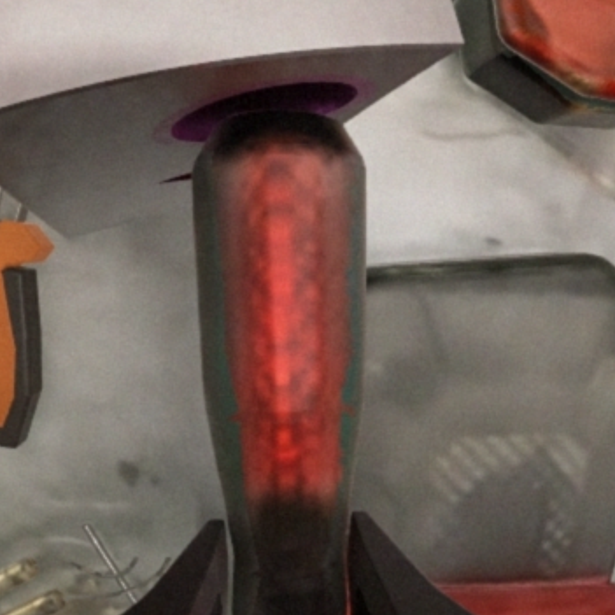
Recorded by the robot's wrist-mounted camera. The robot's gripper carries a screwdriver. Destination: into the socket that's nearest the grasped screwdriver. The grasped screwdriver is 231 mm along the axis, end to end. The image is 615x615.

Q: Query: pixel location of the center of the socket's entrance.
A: x=264, y=113
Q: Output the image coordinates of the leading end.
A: x=275, y=121
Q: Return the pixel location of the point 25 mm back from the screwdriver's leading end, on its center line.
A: x=284, y=261
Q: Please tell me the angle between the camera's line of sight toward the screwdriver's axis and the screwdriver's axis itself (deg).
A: 74
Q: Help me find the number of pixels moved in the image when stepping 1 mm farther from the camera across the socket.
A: 1.3
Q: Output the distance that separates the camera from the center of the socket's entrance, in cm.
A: 10.2 cm
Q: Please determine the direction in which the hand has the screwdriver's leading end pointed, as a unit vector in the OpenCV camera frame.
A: [-0.06, -0.99, -0.13]
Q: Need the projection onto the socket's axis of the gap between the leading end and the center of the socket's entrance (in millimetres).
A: 2.0
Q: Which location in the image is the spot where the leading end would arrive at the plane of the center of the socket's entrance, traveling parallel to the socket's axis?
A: x=273, y=110
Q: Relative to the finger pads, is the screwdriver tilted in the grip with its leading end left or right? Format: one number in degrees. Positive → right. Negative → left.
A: -4
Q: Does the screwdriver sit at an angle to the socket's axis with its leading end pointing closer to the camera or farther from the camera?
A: Farther
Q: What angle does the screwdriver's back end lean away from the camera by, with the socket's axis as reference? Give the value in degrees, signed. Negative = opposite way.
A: -4
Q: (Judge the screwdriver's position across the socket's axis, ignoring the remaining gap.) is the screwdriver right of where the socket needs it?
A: yes
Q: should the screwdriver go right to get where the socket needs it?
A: no
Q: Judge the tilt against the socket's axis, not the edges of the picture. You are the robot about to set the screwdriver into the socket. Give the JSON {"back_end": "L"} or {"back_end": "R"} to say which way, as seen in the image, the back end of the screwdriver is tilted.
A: {"back_end": "L"}
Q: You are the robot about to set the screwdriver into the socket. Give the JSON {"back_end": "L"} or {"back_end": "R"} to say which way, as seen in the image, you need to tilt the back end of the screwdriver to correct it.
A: {"back_end": "R"}
